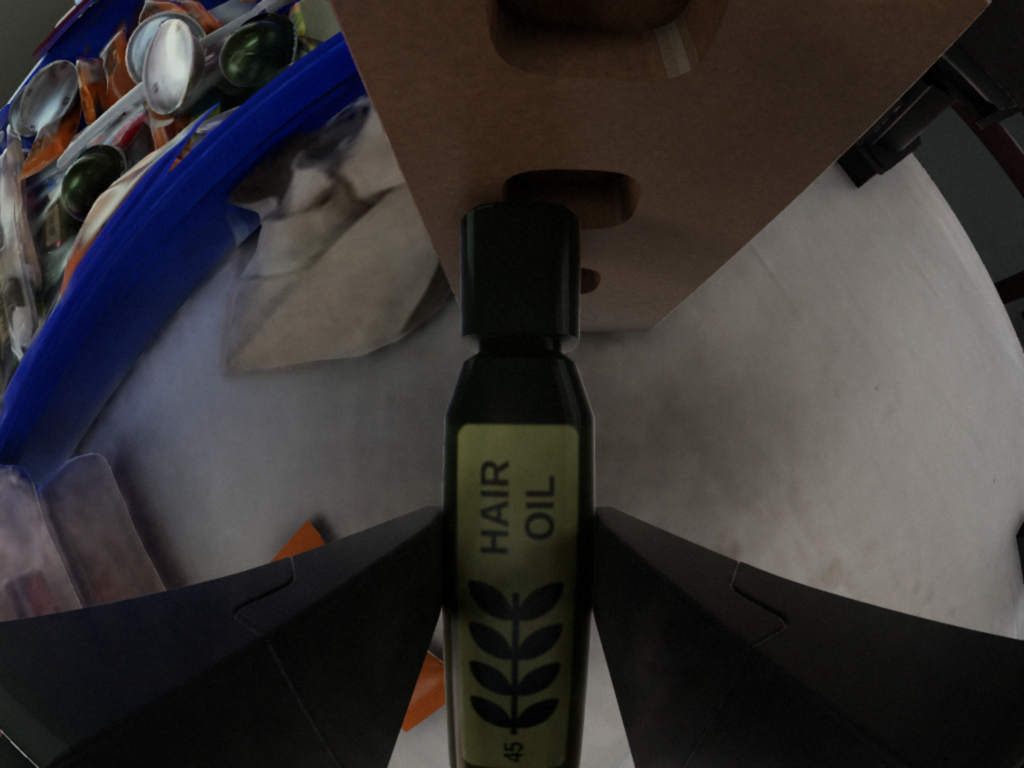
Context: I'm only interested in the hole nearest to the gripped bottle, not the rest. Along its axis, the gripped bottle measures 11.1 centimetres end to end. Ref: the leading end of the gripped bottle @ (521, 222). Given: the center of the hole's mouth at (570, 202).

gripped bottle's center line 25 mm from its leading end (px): (520, 345)
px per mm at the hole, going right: 5.3
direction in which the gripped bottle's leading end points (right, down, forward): [0.01, -0.99, 0.12]
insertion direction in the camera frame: [0.00, -0.99, 0.13]
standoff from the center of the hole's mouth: 1.3 mm
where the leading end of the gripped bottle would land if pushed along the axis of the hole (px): (521, 216)
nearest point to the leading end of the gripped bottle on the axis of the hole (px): (570, 208)

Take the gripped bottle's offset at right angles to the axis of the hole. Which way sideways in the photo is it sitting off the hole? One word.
left

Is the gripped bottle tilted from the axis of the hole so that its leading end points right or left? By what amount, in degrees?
0°

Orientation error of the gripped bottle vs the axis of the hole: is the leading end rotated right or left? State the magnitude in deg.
0°

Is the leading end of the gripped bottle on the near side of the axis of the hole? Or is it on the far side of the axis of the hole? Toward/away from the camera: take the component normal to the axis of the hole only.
far side

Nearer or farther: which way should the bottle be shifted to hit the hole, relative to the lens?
Nearer
